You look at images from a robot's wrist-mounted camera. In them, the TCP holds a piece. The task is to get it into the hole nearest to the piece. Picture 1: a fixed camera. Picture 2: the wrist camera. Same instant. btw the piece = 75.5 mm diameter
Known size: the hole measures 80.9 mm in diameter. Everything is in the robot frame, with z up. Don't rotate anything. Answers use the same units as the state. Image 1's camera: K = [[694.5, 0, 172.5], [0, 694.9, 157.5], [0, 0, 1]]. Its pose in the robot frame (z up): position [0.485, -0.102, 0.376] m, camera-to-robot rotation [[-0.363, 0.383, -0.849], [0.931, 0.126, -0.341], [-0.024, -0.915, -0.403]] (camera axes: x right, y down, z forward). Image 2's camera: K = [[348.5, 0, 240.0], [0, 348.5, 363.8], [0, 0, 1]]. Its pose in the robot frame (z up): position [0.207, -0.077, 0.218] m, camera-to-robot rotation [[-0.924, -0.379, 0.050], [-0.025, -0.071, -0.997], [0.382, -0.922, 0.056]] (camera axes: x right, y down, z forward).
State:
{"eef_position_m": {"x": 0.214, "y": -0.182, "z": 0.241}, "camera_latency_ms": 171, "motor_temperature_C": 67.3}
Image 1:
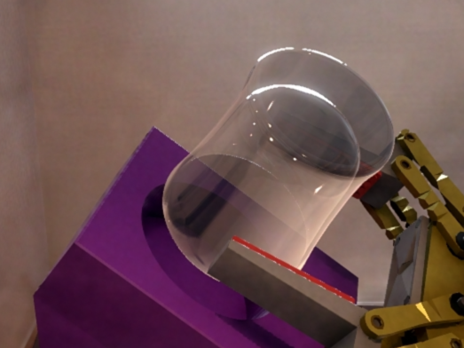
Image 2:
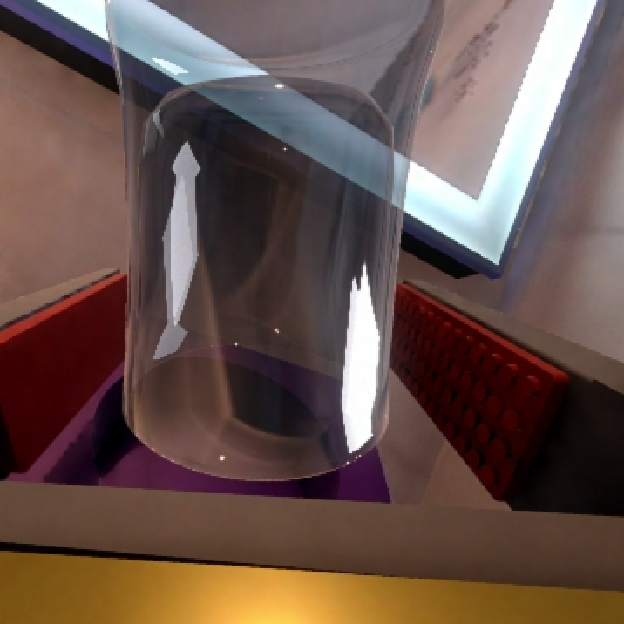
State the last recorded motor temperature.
67.3 C

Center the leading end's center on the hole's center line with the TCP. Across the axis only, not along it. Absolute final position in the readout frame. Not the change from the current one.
{"x": 0.218, "y": -0.181, "z": 0.240}
